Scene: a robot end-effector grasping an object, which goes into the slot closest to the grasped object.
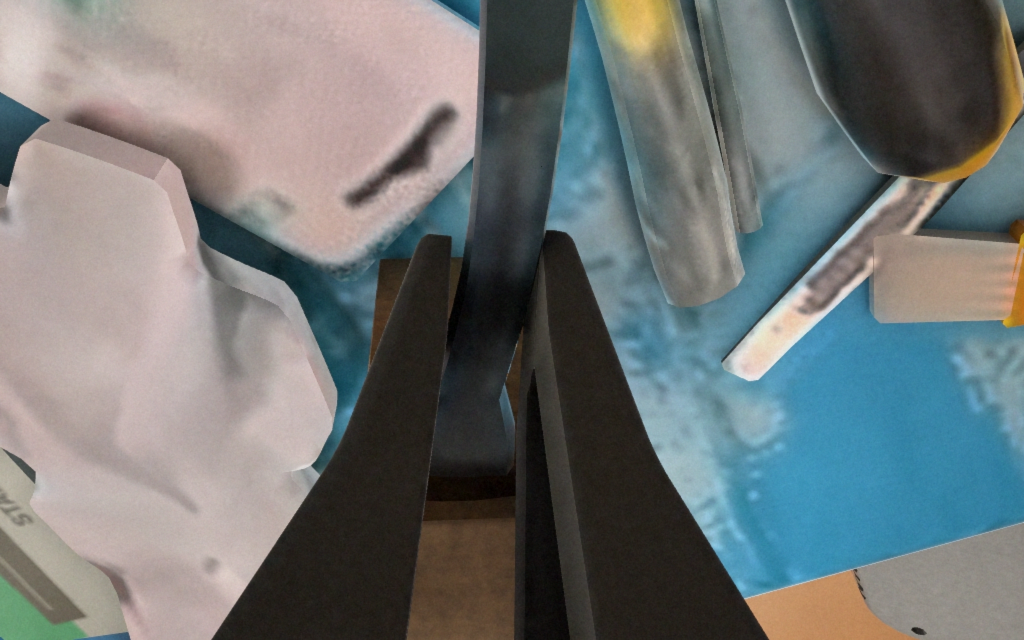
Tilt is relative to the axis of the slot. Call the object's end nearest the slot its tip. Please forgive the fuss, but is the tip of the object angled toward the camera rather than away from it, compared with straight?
No
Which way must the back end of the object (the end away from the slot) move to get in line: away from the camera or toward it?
Away from the camera
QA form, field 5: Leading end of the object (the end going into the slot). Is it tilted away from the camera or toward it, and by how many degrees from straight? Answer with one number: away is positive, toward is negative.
21°
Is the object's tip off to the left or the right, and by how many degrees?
The left, 4°
